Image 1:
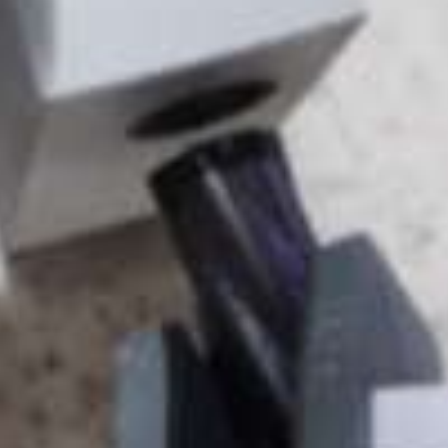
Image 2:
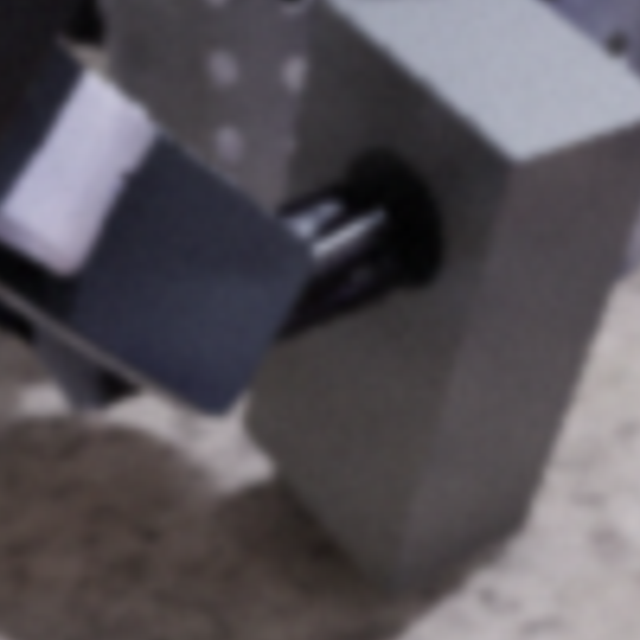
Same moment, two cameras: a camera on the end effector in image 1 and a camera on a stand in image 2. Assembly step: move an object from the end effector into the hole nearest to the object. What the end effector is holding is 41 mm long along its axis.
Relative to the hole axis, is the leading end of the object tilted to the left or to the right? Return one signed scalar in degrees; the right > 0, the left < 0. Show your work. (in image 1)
Leading end at (211, 149)
20 mm back along its center line: (266, 309)
If it were straight, that would be at (267, 309)
The difference has a component of 0.3 px to the left
At about 8.89 px/mm, that's 0.3 / 8.89 = 0.0 mm
Its tail end leans asin(0.0 / 20) = 0° that way
=> 0

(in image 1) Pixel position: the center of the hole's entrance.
(202, 110)

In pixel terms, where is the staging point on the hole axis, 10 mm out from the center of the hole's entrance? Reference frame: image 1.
(230, 190)

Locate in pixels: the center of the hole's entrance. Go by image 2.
(393, 219)

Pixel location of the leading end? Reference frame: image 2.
(361, 243)

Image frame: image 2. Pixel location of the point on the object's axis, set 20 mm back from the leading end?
(221, 292)

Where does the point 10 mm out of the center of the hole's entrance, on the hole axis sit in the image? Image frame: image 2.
(326, 242)

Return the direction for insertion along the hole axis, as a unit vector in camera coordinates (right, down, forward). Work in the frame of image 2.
[0.84, -0.32, 0.44]

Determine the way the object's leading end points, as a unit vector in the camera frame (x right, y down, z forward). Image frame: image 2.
[0.84, -0.32, 0.44]

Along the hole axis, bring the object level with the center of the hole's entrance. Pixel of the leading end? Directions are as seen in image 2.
(389, 233)

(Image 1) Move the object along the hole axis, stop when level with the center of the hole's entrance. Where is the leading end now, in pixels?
(199, 116)

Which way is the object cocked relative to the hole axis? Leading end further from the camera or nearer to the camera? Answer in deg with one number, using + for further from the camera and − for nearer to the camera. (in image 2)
0
